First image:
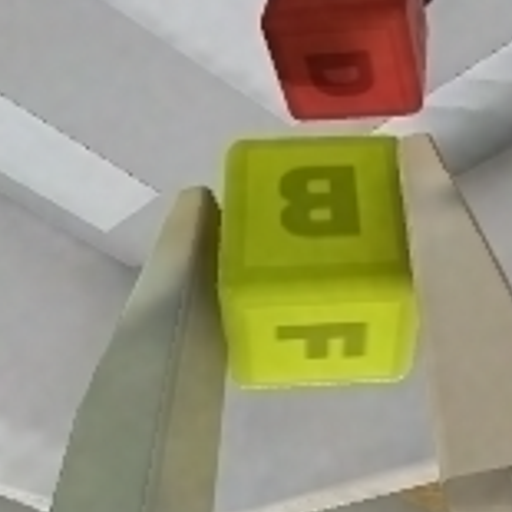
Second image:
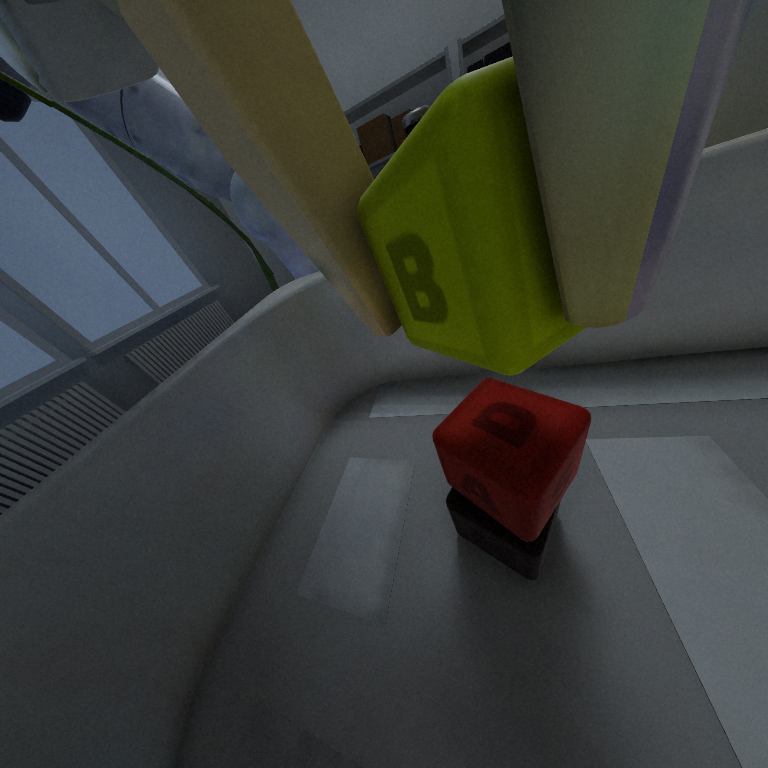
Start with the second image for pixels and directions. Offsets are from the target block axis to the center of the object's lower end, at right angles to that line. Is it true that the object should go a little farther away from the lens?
Yes
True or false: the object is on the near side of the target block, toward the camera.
True
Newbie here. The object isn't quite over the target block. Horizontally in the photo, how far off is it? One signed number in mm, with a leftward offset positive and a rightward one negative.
-2 mm
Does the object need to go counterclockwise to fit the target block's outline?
Yes
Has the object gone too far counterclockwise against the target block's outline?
No
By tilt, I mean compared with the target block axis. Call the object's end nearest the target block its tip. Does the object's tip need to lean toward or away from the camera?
It needs to lean away from the camera.
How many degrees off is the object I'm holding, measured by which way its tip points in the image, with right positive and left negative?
8°
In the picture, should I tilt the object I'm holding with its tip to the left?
Yes
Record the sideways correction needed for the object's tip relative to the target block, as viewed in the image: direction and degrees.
Left, 8°
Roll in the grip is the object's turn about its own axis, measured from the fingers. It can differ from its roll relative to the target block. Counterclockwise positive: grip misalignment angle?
-17°
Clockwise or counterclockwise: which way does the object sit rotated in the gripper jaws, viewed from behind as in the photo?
Clockwise
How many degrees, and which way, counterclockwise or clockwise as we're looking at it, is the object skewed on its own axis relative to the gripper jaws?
17 degrees clockwise
